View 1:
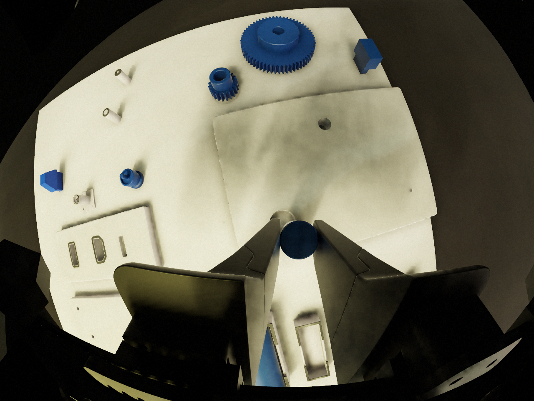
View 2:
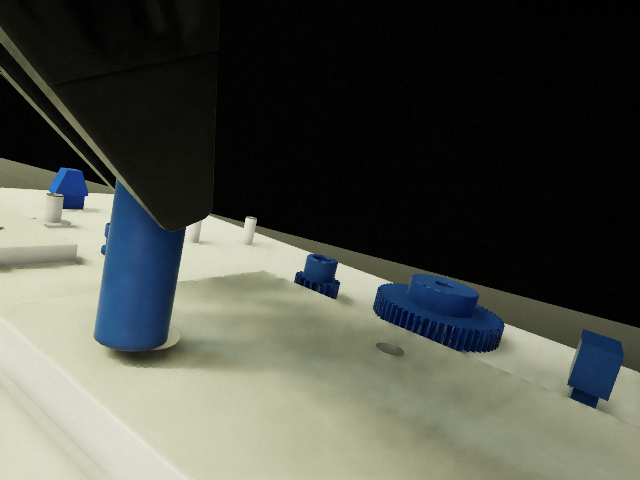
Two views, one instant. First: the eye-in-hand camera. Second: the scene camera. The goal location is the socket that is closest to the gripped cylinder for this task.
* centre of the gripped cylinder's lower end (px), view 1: (293,233)
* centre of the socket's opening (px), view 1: (282,223)
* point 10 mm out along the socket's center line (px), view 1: (283,224)
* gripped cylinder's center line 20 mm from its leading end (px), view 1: (295,235)
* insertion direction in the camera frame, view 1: [0.02, 0.06, 1.00]
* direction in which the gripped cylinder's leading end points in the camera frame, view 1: [0.07, 0.09, 0.99]
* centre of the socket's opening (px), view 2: (145,334)
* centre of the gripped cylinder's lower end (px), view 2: (131,338)
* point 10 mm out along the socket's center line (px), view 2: (150,297)
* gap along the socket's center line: 3.0 mm
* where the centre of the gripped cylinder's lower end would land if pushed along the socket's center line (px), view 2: (129,349)
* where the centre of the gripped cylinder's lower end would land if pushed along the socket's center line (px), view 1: (293,233)
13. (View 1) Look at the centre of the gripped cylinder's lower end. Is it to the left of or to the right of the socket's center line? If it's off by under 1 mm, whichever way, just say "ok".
right
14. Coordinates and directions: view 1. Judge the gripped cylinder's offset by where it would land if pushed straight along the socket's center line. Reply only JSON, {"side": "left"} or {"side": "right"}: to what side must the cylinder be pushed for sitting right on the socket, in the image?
{"side": "left"}
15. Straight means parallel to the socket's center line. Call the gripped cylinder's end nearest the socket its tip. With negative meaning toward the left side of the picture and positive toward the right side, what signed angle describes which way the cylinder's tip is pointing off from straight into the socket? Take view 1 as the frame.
+3°
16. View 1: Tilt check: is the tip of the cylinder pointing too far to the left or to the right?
right
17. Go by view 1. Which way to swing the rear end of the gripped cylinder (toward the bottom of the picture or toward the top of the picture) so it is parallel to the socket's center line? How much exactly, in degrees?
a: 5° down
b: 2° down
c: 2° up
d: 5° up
b
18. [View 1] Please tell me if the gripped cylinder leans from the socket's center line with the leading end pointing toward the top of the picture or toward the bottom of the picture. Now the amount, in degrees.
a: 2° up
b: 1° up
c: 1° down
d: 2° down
d
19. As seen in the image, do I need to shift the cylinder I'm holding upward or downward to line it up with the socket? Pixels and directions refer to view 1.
upward
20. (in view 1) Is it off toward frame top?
No
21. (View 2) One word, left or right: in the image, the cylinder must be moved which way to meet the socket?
right
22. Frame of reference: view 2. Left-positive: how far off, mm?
3.0 mm
